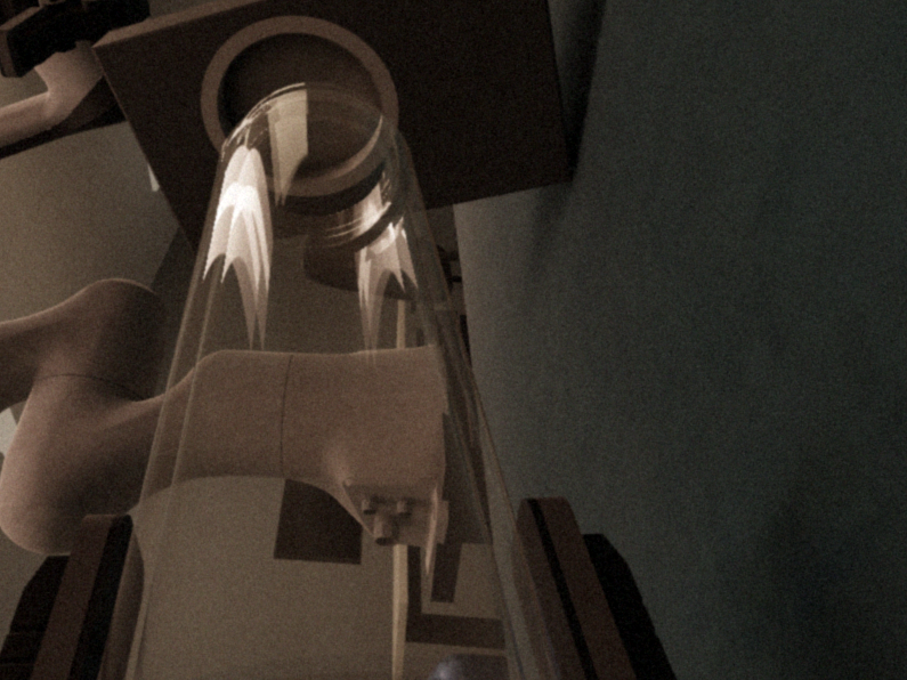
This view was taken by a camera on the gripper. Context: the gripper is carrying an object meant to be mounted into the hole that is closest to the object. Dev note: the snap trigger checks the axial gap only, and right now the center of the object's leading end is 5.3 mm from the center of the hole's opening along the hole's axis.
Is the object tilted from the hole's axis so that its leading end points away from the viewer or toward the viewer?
away

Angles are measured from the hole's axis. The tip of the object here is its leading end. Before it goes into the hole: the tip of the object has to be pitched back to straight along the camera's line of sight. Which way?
Toward the lens

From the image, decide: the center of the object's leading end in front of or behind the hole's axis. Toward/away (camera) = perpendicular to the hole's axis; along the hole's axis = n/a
behind

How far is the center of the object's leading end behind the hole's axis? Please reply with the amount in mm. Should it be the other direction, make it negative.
12.4

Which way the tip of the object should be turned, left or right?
It should be turned to the right.

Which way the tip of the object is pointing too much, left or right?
It points too much to the left.
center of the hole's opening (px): (298, 112)
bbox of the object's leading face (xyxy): [235, 80, 393, 220]
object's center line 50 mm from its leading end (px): (317, 232)
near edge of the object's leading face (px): (333, 82)
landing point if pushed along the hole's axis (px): (316, 148)
